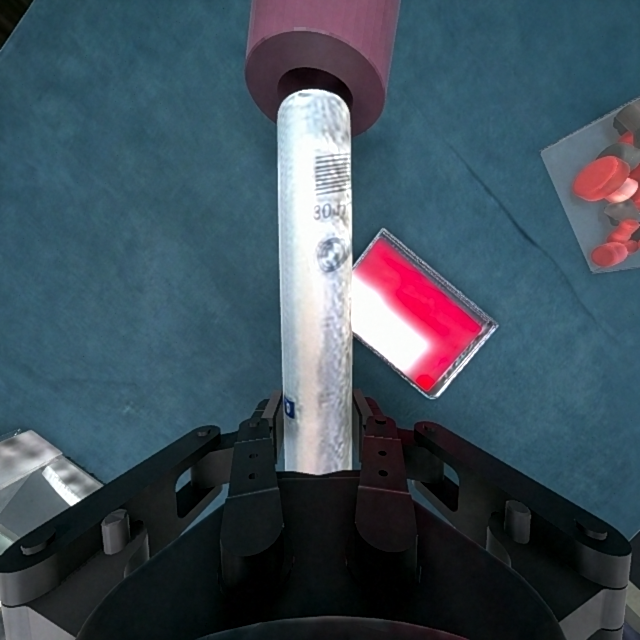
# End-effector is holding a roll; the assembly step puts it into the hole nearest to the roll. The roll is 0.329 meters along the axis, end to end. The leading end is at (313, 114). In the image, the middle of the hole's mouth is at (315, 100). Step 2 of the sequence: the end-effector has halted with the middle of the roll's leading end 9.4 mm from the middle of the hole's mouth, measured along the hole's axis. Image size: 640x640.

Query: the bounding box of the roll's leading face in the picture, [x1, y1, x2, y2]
[278, 87, 349, 136]
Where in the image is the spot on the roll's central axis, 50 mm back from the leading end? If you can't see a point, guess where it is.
(315, 220)
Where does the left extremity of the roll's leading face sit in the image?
(278, 112)
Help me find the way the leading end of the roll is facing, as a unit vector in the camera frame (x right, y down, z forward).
[-0.01, -1.00, -0.10]
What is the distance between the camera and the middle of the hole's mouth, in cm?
17.0 cm
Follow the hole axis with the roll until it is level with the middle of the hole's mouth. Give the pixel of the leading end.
(316, 94)
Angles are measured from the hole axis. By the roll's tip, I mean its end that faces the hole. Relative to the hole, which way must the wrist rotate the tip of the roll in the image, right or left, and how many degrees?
Right, 9 degrees
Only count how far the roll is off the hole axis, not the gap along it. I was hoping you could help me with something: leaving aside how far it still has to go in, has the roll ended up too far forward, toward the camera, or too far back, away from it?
forward
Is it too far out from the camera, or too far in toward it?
Too far in toward the camera, 4 mm.
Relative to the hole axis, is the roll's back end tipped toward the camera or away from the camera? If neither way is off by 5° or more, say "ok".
ok
